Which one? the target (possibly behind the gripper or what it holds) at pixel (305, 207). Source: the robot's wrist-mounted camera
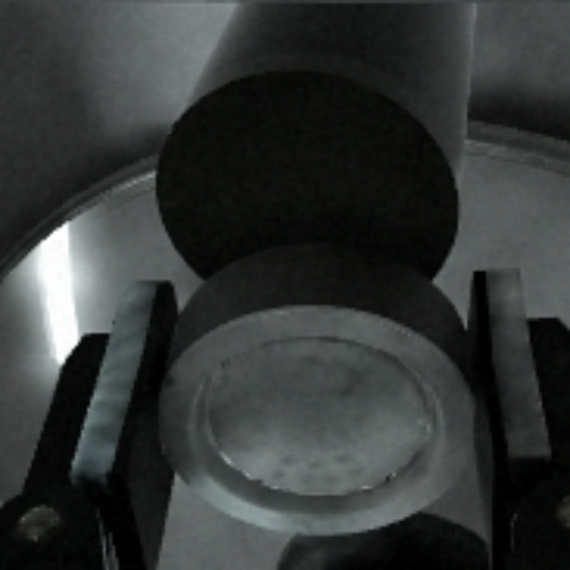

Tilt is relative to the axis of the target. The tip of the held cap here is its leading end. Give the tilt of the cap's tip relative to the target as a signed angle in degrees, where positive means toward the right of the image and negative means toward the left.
-6°
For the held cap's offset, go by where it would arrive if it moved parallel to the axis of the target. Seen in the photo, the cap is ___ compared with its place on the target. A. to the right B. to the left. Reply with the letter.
A
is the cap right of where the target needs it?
yes
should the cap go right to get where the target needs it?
no
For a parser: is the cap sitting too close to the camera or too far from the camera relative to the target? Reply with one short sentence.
It is too far from the camera.
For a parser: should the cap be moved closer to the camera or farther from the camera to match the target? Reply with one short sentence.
It should be moved closer to the camera.
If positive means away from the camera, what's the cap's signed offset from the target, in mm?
+19 mm
